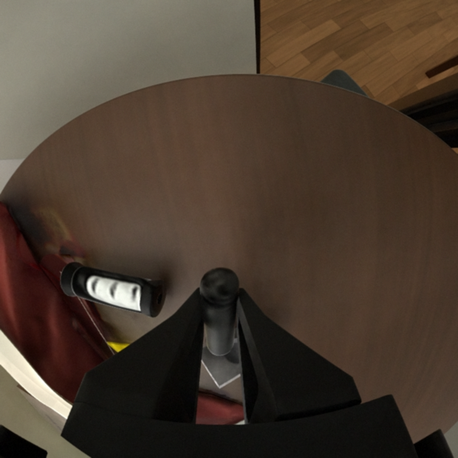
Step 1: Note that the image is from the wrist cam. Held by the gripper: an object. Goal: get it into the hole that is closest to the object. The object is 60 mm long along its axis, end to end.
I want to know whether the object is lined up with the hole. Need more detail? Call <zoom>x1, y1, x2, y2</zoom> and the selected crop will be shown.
<zoom>150, 270, 270, 390</zoom>
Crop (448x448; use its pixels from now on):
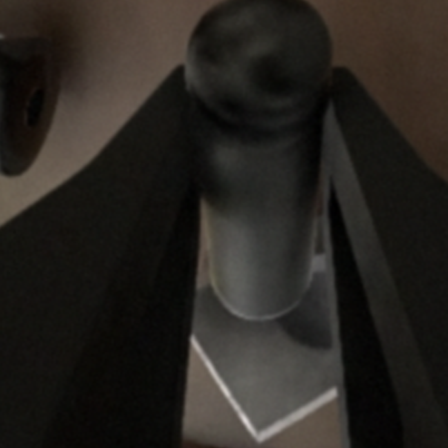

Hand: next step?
Swing the object's tail end 15° down in the image, pivoting on its leading end. Shift the object 11 mm right and 2 mm down in the image. Then push it straight in.
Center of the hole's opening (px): (325,300)
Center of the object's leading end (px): (260,285)
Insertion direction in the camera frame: [-0.01, 0.69, 0.73]

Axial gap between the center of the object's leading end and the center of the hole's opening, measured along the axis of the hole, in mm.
Unclear from nearly end-on: about 0 to 8 mm. A side view would help.
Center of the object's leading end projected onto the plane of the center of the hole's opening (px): (260,290)
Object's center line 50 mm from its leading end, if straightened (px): (251,180)
